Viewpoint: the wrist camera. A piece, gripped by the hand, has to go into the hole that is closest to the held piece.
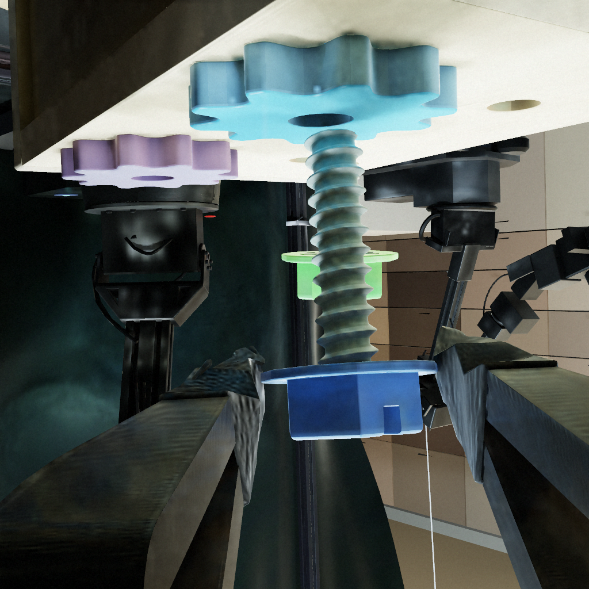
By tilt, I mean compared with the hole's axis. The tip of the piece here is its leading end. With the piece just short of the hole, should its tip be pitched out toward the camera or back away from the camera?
Out toward the camera
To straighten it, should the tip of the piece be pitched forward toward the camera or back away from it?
The tip should be pitched forward toward the camera.
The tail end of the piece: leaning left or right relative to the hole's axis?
right
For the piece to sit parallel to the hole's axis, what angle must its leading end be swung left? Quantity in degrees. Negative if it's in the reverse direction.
-1.9
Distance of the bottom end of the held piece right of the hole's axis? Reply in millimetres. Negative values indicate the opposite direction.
2
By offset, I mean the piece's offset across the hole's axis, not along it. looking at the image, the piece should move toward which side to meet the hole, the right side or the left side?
the left side
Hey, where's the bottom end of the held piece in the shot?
(330, 136)
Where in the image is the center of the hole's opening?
(320, 120)
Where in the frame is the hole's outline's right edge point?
(353, 119)
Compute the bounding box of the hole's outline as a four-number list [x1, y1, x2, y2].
[288, 113, 353, 127]
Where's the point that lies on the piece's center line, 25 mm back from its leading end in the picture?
(338, 256)
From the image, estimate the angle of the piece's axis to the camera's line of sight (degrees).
68.4
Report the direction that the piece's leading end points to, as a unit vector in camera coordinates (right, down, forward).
[-0.06, -0.99, 0.16]
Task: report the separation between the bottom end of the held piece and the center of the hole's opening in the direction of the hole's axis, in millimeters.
3
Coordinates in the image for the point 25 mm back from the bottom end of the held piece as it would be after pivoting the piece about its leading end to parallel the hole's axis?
(334, 259)
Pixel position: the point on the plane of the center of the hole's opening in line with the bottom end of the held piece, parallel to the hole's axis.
(329, 120)
